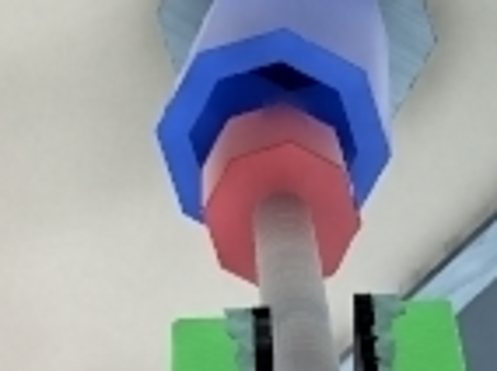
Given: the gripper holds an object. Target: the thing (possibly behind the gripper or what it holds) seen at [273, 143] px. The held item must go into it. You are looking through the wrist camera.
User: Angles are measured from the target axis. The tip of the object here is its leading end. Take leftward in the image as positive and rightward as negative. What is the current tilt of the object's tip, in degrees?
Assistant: 5°
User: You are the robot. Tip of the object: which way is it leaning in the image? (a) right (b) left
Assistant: b
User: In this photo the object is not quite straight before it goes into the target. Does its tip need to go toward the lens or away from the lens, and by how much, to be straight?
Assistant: Toward the lens, 2°
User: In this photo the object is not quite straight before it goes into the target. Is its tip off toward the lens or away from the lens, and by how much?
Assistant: Away from the lens, 2°
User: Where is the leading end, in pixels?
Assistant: (276,173)
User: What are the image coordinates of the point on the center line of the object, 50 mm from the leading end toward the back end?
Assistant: (292,296)
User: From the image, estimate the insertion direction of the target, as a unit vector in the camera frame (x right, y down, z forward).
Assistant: [0.01, -0.24, 0.97]
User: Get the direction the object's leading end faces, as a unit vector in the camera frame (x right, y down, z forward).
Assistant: [-0.08, -0.22, 0.97]
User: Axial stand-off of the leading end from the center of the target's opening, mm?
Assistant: 10.0 mm
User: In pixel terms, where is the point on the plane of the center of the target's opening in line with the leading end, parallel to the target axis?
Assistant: (279,153)
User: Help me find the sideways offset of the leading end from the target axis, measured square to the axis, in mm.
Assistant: 1.6 mm
